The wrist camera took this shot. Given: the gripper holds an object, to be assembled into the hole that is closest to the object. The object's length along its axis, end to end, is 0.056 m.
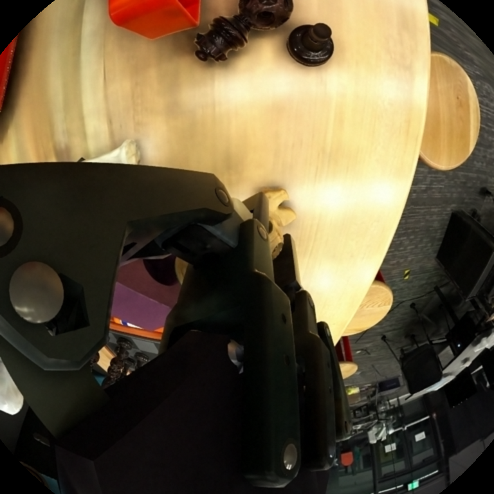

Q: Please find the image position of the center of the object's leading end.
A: (192, 276)
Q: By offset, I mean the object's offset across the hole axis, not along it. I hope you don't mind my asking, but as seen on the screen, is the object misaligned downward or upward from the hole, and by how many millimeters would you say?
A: Downward, 16.8 mm
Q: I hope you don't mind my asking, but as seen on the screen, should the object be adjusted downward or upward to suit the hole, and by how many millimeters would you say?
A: Upward, 16.8 mm
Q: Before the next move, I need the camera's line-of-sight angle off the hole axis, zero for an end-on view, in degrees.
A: 47.2
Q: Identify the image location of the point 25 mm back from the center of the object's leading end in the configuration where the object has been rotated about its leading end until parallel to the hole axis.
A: (225, 257)
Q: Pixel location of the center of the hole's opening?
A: (164, 261)
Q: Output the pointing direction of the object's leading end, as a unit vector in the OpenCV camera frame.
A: [-0.83, 0.47, 0.31]
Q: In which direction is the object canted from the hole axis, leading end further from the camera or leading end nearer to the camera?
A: nearer
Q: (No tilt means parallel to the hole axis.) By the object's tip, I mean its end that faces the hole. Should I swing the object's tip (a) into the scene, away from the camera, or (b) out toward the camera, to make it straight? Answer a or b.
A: a
